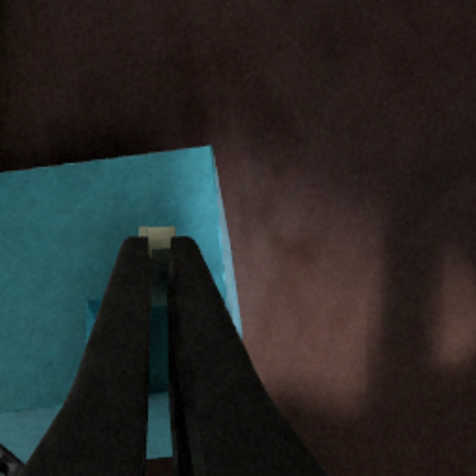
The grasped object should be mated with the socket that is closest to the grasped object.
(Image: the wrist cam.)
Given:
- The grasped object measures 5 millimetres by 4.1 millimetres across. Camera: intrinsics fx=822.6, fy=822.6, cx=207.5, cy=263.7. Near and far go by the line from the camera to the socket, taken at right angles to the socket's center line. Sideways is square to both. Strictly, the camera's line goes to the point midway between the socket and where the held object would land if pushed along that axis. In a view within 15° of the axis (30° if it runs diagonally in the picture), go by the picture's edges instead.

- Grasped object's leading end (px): [155, 297]
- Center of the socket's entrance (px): [116, 322]
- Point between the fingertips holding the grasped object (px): [158, 263]
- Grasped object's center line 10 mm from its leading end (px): [157, 265]
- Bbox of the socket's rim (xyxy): [85, 294, 148, 351]
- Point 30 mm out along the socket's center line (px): [66, 223]
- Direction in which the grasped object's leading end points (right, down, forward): [-0.08, 0.50, 0.86]
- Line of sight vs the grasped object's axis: 28°
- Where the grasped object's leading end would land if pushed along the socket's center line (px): [158, 304]

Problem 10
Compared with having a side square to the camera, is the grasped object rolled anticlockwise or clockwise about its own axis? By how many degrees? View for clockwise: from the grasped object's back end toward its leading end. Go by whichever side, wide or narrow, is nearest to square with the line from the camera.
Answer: Anticlockwise, 8°

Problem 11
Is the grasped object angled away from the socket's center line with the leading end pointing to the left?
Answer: Yes

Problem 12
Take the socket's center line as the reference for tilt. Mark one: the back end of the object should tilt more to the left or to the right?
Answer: left

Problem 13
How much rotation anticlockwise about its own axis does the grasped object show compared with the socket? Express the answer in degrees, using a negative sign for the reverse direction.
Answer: 3

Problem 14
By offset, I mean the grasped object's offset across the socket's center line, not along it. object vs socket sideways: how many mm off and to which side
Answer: 7 mm, right

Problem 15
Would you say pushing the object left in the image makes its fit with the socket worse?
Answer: No
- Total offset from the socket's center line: 7 mm
